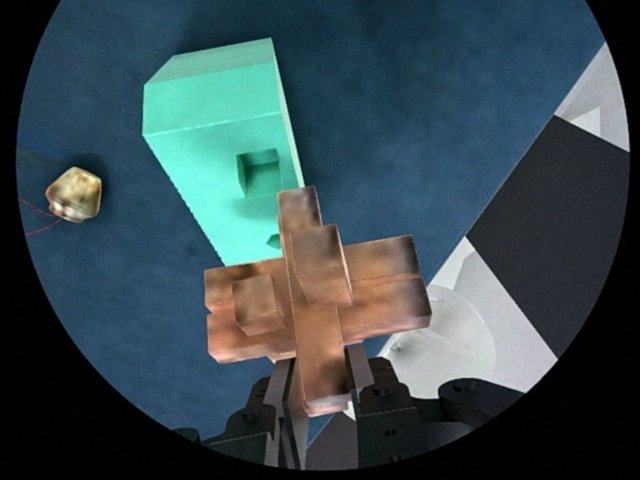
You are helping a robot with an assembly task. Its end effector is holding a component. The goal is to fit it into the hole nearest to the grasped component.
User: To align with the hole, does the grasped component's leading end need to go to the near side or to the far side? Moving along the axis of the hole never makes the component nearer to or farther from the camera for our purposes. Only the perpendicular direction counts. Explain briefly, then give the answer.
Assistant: Leading end at (297, 208), hole at (260, 175)
Gap along the axis ≈ 9.8 mm
Pushed straight in, it lands at (294, 187)
Its miss has a component of 15.0 px to the far side
Scale that way ≈ 1.53 px/mm
Offset = 15.0 / 1.53 = 9.8 mm
Answer: Near side

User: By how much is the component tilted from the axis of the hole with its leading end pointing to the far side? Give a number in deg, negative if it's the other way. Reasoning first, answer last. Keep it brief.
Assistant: If it were straight, the component would be seen about 58° from end-on
It's seen about 58° from end-on
Its rear end leans 58 - 58 = 0°
Answer: 0
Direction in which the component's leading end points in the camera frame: [-0.14, -0.87, 0.48]
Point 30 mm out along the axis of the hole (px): (267, 248)
